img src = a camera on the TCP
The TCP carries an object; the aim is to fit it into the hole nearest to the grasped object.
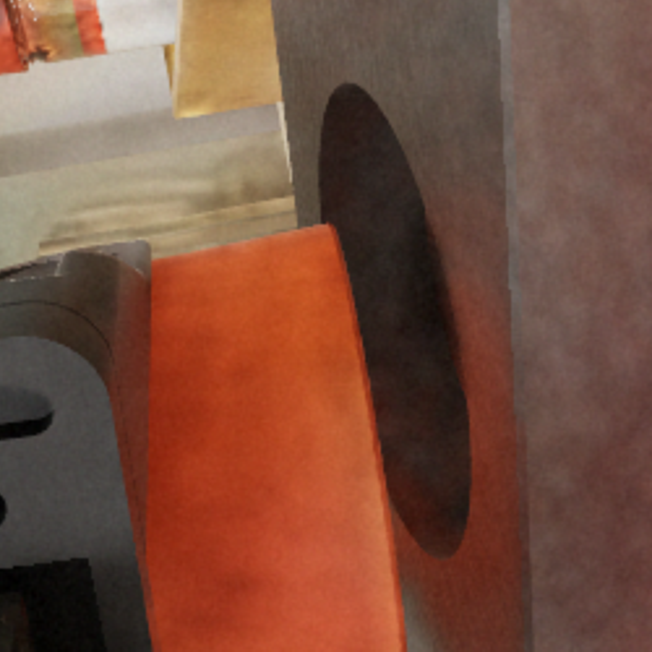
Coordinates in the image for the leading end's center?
[364, 454]
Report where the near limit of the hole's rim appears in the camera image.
[446, 278]
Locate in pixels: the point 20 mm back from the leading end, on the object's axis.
[239, 469]
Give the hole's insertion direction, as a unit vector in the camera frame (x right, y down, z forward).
[0.98, -0.17, 0.06]
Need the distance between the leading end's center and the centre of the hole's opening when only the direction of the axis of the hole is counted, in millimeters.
6
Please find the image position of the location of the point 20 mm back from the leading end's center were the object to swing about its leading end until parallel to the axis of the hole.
[240, 478]
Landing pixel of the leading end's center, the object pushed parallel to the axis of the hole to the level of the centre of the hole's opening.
[404, 447]
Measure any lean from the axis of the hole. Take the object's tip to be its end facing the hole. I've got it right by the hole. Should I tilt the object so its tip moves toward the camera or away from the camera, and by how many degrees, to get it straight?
Tip away from the camera, 8°
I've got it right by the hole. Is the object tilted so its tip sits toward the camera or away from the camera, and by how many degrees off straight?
Tip toward the camera, 8°
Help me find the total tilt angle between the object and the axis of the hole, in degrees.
9
